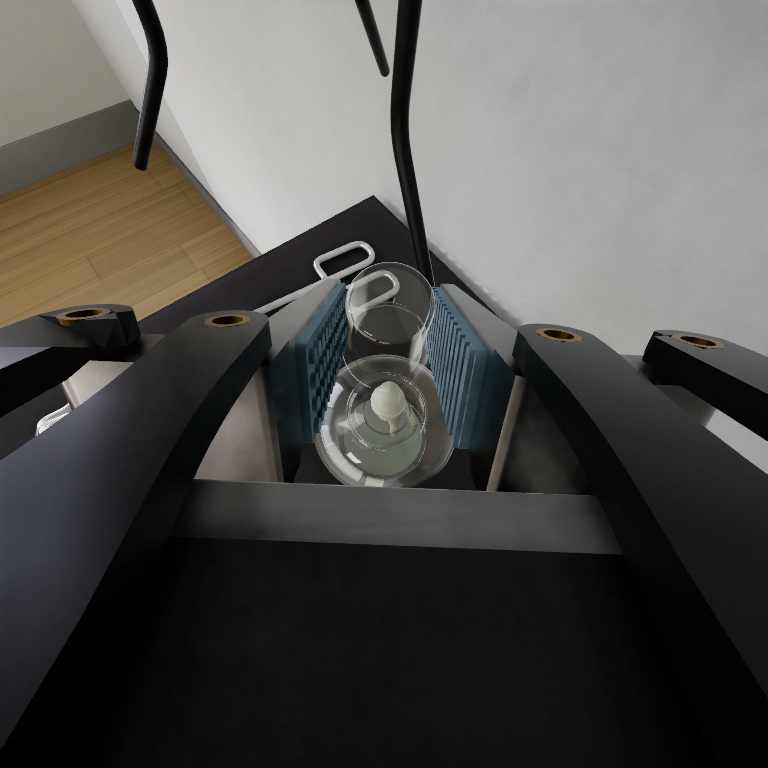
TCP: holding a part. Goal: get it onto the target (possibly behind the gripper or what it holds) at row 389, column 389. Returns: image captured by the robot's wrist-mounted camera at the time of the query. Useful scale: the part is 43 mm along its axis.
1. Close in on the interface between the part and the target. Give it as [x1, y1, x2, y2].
[300, 270, 460, 430]
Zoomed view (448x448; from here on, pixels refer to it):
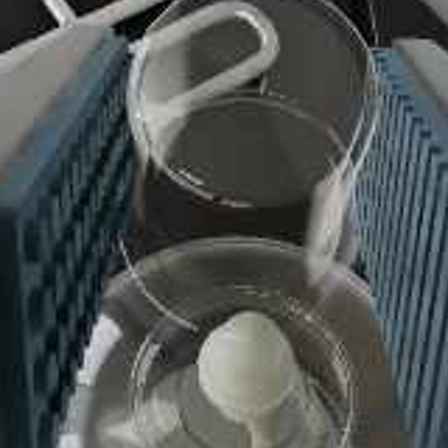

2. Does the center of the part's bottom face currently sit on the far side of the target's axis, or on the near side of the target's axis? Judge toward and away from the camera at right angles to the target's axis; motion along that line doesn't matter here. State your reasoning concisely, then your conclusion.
Lower end at (243, 216), target at (251, 335)
Gap along the axis ≈ 31.3 mm
Pushed straight on, it lands at (236, 300)
Its miss has a component of 32.3 px to the far side
Scale that way ≈ 5.53 px/mm
Offset = 32.3 / 5.53 = 5.8 mm
Answer: Far side

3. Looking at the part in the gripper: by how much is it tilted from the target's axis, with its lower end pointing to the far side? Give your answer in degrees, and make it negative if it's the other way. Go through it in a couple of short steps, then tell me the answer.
If it were straight, the part would be seen about 27° from end-on
It's seen about 18° from end-on
Its upper end leans 27 - 18 = 9° to the near side, so its lower end points to the far side
Answer: 9

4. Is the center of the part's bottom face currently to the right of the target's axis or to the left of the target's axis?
Left

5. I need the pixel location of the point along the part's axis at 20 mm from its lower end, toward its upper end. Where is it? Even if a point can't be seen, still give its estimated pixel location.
(247, 164)

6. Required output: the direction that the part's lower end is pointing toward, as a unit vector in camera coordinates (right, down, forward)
[-0.01, 0.19, 0.98]

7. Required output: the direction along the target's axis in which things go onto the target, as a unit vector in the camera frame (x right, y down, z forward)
[-0.03, 0.35, 0.94]

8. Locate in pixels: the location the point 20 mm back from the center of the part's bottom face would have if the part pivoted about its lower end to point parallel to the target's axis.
(251, 139)

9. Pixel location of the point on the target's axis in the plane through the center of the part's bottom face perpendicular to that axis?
(263, 258)

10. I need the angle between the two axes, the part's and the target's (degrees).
9°
